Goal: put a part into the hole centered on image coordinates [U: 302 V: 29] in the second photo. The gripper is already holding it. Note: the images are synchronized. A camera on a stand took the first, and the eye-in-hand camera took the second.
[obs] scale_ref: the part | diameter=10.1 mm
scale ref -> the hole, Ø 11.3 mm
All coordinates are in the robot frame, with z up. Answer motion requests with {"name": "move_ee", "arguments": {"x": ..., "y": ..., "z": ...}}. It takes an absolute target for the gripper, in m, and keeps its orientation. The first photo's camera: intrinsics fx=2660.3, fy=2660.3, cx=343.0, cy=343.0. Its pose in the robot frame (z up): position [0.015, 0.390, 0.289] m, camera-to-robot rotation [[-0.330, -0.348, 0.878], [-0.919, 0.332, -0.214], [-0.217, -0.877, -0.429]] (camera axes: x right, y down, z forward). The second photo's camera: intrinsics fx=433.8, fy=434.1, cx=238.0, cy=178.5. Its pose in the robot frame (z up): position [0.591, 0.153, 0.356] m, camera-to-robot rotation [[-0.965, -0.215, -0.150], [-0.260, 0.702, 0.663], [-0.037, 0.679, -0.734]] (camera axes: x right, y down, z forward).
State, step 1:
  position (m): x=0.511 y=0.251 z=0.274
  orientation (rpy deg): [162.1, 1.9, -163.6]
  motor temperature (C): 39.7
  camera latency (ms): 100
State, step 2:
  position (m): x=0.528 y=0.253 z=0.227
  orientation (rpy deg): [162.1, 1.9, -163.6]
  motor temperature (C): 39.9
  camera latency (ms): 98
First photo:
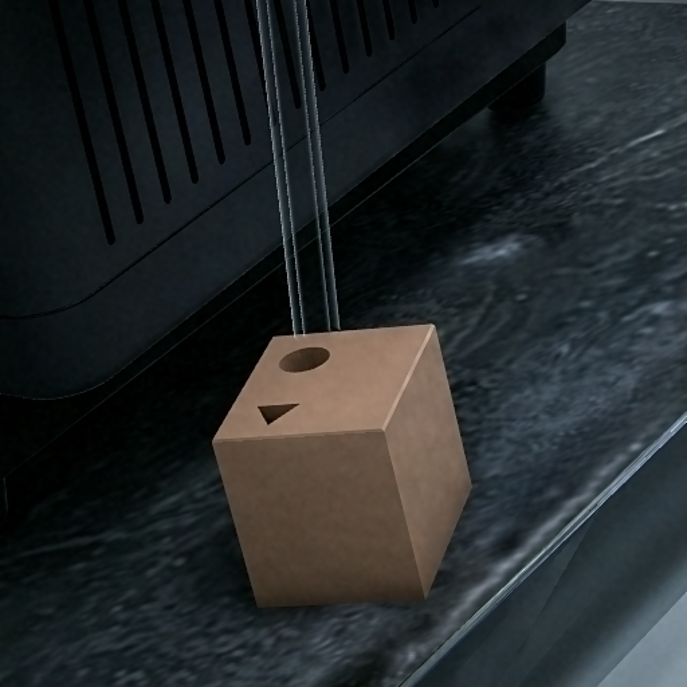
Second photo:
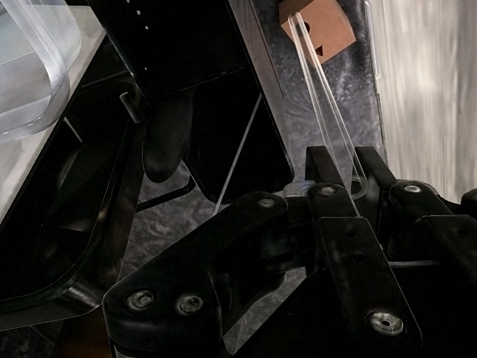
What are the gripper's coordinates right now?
x=0.528 y=0.253 z=0.227
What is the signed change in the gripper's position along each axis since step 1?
x=0.017 y=0.002 z=-0.047
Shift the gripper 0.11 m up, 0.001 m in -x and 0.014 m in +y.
{"name": "move_ee", "arguments": {"x": 0.527, "y": 0.267, "z": 0.337}}
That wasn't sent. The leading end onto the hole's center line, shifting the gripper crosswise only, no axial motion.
{"name": "move_ee", "arguments": {"x": 0.520, "y": 0.259, "z": 0.227}}
